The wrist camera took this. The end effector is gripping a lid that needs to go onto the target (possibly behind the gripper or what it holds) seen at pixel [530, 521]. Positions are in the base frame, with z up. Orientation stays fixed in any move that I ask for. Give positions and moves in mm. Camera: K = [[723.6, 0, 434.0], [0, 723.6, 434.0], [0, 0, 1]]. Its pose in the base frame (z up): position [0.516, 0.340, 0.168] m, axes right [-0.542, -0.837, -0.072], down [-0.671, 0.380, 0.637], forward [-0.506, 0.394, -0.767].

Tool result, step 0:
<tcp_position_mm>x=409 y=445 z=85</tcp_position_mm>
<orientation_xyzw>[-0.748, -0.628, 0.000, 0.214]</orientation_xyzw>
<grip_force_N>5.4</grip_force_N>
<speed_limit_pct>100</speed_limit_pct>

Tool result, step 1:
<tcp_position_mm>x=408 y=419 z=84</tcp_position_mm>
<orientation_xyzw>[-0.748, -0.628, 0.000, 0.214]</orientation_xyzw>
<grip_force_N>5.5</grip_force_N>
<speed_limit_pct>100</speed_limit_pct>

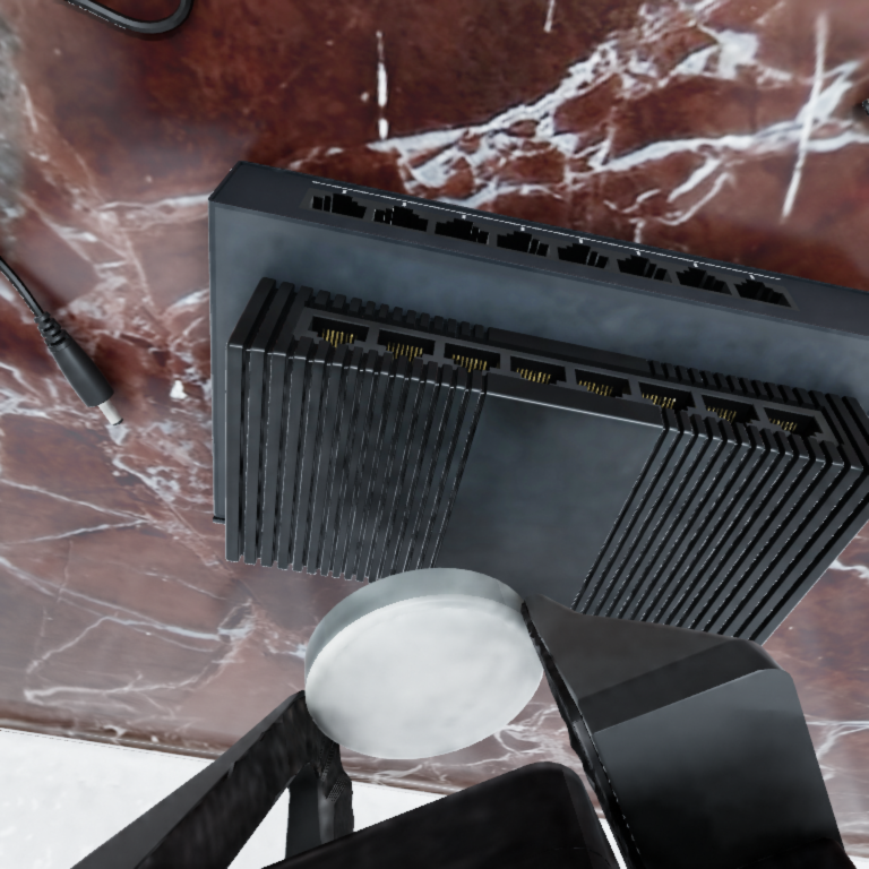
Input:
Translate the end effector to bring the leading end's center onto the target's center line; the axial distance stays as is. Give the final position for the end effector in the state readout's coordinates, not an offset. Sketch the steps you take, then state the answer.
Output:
Now at x=408 y=419 z=84
Move by x=-4 y=-24 z=0
x: 408 - 4 = 404
y: 419 - 24 = 395
z: 84 + 0 = 84
So: x=404 y=395 z=84
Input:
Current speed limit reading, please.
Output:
100%
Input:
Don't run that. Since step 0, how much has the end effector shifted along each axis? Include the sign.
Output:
x=-1 y=-26 z=-1
